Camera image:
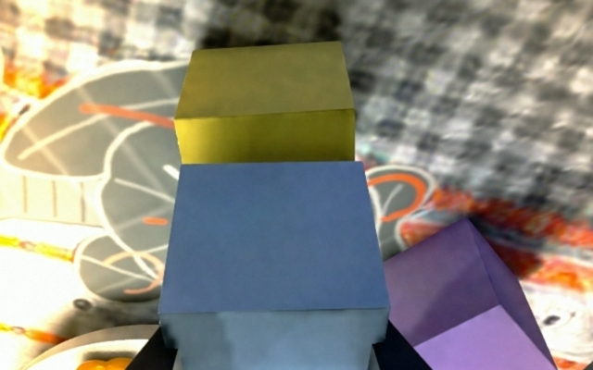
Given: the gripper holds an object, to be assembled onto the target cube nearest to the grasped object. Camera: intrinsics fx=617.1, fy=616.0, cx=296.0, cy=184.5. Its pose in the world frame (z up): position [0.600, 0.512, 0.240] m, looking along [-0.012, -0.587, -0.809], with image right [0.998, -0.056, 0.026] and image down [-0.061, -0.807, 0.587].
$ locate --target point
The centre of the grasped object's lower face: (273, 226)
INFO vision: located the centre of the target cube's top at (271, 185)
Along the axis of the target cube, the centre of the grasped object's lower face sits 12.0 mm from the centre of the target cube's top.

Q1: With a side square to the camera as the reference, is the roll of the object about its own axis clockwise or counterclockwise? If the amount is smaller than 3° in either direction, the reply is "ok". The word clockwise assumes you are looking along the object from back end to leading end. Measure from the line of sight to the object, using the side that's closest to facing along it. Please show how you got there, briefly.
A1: Across its leading end, its midline runs from (189, 228) to (356, 224)
Square to the camera, that would run from (189, 228) to (356, 224)
So it's rolled about 0°
Answer: ok
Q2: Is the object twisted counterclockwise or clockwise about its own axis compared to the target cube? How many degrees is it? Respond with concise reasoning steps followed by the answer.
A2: Across its leading end, its midline runs from (189, 228) to (356, 224)
Matched to the target cube, that would run from (190, 232) to (356, 221)
So it's rolled about 4° clockwise
Answer: clockwise, 4°
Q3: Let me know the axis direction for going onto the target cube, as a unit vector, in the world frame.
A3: [0.00, 0.00, -1.00]
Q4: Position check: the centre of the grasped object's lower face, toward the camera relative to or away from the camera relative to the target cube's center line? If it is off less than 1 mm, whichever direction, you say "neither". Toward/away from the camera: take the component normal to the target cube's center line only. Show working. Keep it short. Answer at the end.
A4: Leading end at (273, 226), target cube at (271, 185)
Gap along the axis ≈ 12.0 mm
Pushed straight on, it lands at (273, 205)
Its miss has a component of 20.1 px away from the camera
Scale that way ≈ 2.16 px/mm
Offset = 20.1 / 2.16 = 9.3 mm
Answer: away
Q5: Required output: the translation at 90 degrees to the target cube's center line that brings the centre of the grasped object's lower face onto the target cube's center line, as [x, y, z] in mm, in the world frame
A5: [-0.2, 9.3, 0.0]
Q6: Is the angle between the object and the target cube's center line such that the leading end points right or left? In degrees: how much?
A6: left, 1°
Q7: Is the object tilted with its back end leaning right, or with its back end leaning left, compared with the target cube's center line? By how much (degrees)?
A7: right, 1°
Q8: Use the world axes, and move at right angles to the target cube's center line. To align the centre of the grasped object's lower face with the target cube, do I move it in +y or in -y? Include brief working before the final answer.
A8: Move right ≈ -1.0 mm, along [1.00, -0.09, 0.00]
Move away from the camera ≈ -9.3 mm, along [-0.09, -1.00, 0.00]
y: -1.0 × -0.09 + -9.3 × -1.0 = 9.4 mm
Answer: +y
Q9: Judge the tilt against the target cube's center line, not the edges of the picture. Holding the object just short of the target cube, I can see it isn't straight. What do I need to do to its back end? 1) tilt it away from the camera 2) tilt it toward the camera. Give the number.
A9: 2
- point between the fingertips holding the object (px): (278, 279)
